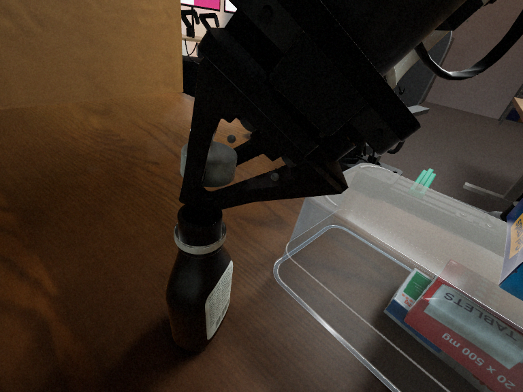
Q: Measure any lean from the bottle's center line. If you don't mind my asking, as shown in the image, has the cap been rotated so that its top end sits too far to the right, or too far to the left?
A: Its top end sits 4° too far to the right.

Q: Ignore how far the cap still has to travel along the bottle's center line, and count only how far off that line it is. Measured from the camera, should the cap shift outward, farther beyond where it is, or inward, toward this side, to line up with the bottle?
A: Inward

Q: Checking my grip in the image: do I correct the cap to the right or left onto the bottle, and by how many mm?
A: Left, 4.6 mm

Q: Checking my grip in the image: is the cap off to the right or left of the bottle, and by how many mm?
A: Right, 4.6 mm
